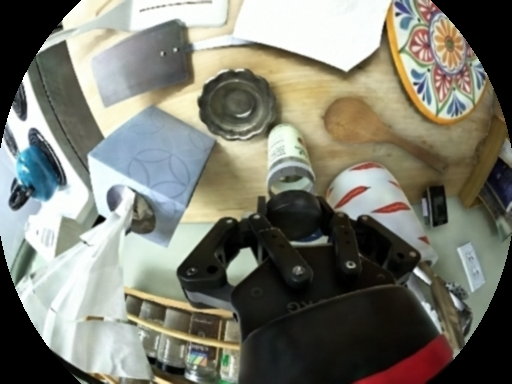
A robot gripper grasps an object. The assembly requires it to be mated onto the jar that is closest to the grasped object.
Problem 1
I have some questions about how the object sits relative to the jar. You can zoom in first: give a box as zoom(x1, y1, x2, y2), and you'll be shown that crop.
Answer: zoom(240, 170, 340, 270)
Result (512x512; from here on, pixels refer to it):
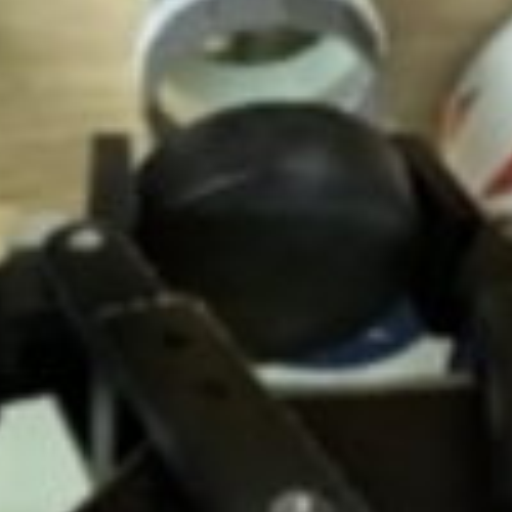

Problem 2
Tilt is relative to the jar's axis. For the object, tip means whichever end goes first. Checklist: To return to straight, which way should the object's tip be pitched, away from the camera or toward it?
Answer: The tip should be pitched 4° toward the camera.

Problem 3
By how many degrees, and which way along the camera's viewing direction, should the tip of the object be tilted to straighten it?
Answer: 4° toward the camera

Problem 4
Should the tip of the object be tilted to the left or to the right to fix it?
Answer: The tip should be tilted to the right.

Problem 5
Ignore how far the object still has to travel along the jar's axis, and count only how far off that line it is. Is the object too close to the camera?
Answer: No.

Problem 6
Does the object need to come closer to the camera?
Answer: Yes.

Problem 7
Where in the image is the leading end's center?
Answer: (264, 213)

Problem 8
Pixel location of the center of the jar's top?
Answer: (267, 117)

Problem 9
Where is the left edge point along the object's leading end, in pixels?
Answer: (120, 234)

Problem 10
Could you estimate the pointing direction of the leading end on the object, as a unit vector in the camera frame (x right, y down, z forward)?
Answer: [0.01, -0.64, 0.77]

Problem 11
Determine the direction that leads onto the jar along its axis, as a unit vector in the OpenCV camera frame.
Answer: [0.06, -0.70, 0.71]

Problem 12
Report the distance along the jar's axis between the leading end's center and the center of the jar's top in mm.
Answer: 14.8 mm

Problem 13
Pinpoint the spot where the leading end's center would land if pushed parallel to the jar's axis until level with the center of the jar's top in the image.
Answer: (258, 151)

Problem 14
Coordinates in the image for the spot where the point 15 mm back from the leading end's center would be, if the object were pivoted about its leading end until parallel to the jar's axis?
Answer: (270, 284)
